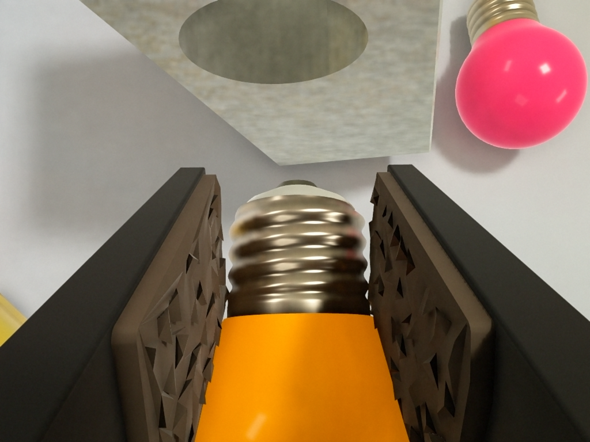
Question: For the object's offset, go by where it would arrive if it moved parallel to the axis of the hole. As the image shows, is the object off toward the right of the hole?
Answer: Yes
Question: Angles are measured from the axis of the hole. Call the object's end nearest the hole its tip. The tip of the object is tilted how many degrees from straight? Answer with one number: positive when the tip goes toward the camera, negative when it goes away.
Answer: -8°
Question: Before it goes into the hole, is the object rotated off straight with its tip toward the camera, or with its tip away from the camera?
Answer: It's rotated with its tip away from the camera.
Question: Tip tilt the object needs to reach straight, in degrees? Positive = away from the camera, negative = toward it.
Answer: -8°
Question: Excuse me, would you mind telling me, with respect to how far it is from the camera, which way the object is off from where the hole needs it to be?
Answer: Too far from the camera
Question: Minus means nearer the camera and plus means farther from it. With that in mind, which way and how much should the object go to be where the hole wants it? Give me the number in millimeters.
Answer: -6 mm
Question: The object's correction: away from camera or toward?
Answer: Toward the camera.
